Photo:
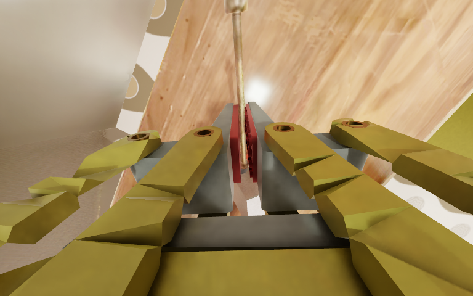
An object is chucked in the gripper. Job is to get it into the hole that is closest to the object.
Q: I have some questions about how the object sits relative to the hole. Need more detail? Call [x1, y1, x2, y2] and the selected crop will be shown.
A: [180, 110, 280, 210]
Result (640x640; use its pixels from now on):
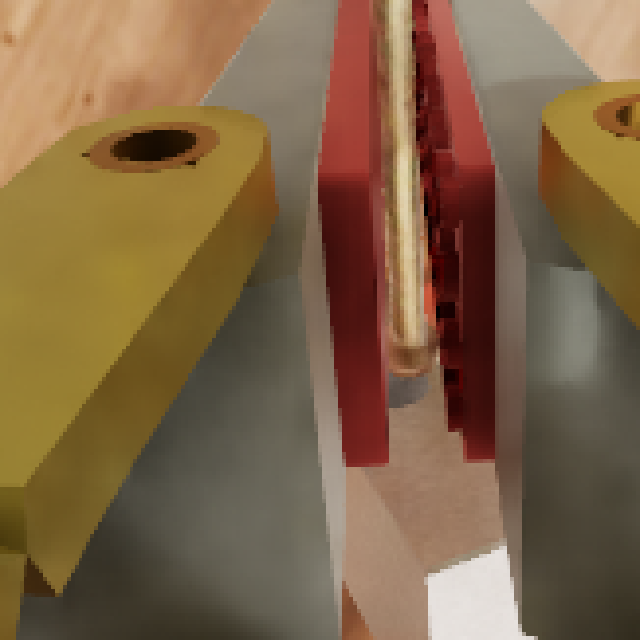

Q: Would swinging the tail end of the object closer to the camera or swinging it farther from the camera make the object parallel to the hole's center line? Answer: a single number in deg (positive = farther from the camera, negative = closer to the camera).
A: 10

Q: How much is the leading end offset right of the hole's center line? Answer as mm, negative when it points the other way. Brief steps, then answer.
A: Leading end at (410, 360), hole at (393, 385)
Gap along the axis ≈ 1.9 mm
Pushed straight in, it lands at (410, 371)
Its miss has a component of 18.4 px right
Scale that way ≈ 7.08 px/mm
Offset = 18.4 / 7.08 = 2.6 mm
Final answer: 2.6

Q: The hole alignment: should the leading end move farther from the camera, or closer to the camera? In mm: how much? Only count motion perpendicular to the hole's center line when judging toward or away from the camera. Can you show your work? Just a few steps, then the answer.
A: Leading end at (410, 360), hole at (393, 385)
Gap along the axis ≈ 1.9 mm
Pushed straight in, it lands at (410, 371)
Its miss has a component of 13.0 px farther from the camera
Scale that way ≈ 4.29 px/mm
Offset = 13.0 / 4.29 = 3.0 mm
Final answer: closer, 3.0 mm
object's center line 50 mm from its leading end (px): (393, 39)
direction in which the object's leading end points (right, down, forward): [0.07, 0.77, 0.63]
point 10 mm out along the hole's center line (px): (389, 326)
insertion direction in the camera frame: [0.07, 0.87, 0.48]
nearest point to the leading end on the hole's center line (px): (392, 374)
